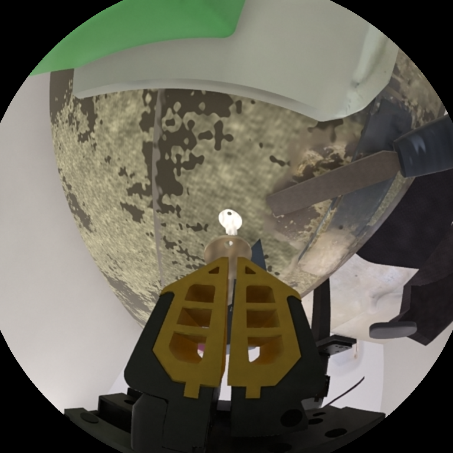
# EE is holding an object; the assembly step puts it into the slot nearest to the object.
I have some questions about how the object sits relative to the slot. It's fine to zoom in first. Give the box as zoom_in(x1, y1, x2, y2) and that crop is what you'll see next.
zoom_in(160, 250, 260, 350)
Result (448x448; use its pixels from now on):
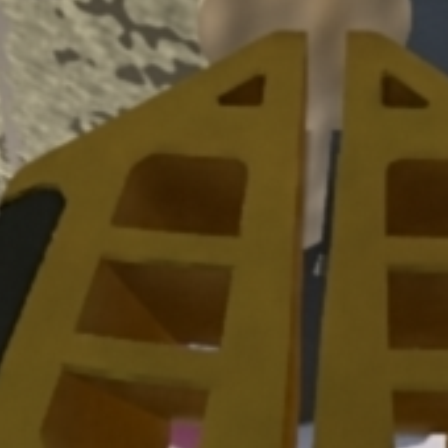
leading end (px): [296, 245]
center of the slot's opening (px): [347, 272]
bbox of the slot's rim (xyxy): [313, 252, 381, 291]
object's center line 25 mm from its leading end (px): [299, 152]
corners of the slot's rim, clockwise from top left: [321, 252], [381, 270], [375, 291], [313, 273]
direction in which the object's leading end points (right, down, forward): [-0.02, 0.84, 0.54]
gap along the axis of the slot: 2.1 mm
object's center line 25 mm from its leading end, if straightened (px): [302, 166]
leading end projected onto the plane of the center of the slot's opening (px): [295, 251]
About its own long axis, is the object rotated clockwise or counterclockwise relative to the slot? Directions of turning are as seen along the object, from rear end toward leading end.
counterclockwise
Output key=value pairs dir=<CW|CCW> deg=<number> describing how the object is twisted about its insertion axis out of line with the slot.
dir=CCW deg=22
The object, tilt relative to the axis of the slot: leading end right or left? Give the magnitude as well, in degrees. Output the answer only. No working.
1° right
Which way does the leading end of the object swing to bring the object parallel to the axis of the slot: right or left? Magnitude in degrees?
1° left
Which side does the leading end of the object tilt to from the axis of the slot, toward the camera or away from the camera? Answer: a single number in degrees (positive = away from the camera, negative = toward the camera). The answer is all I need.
-5
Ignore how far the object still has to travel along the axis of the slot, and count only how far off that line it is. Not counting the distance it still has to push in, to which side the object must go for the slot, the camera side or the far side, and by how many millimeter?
To the camera side, 2.6 mm.
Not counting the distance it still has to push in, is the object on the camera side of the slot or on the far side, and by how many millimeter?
On the far side, 2.6 mm.
